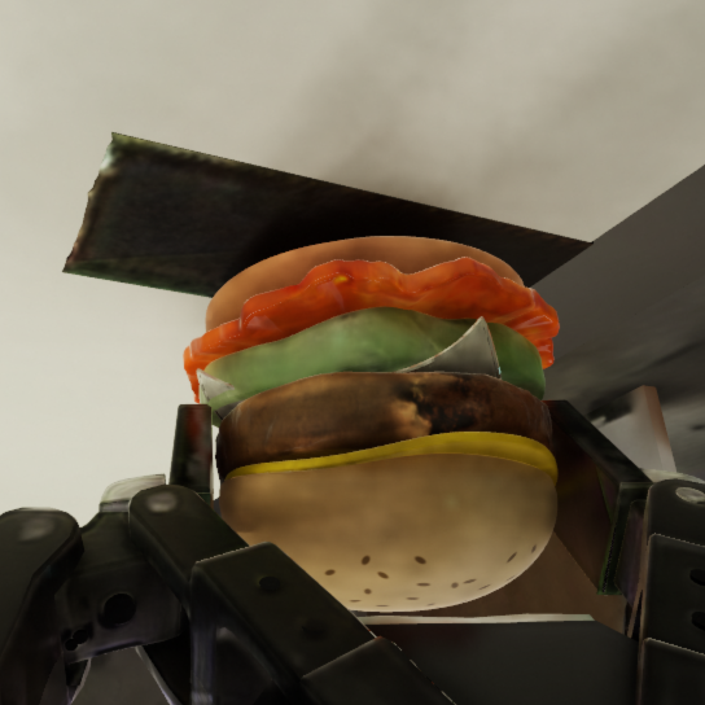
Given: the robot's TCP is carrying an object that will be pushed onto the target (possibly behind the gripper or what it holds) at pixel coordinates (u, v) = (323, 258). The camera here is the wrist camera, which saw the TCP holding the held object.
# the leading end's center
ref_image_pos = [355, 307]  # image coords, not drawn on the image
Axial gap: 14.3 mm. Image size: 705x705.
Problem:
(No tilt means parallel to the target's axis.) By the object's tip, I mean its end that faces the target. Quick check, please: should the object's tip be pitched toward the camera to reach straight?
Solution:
No
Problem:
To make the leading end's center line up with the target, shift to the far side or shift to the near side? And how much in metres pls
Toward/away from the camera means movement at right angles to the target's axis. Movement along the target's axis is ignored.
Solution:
Far side, 0.0003 m
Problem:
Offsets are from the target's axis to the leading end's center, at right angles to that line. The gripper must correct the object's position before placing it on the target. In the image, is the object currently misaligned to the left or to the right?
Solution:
To the right
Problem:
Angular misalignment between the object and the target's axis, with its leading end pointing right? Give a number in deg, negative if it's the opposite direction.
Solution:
0.5
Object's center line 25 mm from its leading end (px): [367, 414]
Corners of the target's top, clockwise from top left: [111, 131], [594, 243], [460, 341], [61, 272]
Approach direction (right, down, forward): [-0.02, -0.87, 0.48]
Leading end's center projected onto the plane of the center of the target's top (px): [349, 254]
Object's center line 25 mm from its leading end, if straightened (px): [368, 410]
